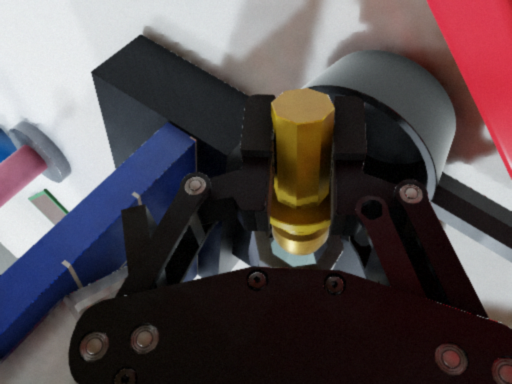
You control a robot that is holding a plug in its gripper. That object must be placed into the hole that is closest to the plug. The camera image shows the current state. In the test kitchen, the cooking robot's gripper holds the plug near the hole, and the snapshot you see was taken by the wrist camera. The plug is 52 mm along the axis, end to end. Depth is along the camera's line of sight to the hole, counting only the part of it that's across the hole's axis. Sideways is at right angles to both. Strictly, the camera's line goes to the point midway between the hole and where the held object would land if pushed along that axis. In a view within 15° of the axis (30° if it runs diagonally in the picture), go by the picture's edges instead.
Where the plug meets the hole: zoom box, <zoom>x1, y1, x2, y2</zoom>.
<zoom>190, 30, 500, 340</zoom>
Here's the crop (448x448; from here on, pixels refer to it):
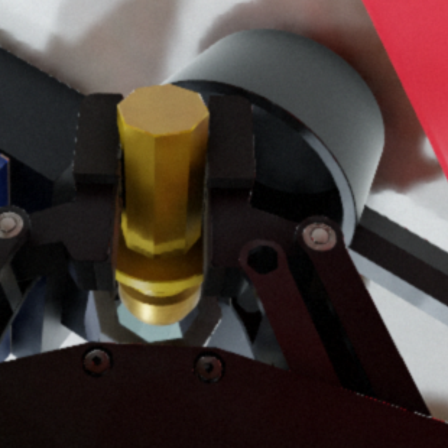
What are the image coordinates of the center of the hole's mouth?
(157, 299)
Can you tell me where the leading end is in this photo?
(159, 300)
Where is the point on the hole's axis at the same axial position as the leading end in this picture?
(159, 292)
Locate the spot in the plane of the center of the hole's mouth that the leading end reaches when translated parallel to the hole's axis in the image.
(156, 307)
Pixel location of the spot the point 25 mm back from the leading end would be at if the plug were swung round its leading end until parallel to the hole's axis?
(181, 242)
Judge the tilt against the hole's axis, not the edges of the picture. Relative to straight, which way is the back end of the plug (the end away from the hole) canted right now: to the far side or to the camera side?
Far side
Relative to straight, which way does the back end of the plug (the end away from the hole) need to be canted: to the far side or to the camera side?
Camera side
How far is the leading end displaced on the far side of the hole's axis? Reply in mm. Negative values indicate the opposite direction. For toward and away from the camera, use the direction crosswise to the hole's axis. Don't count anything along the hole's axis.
-2.0
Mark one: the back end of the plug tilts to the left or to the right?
left
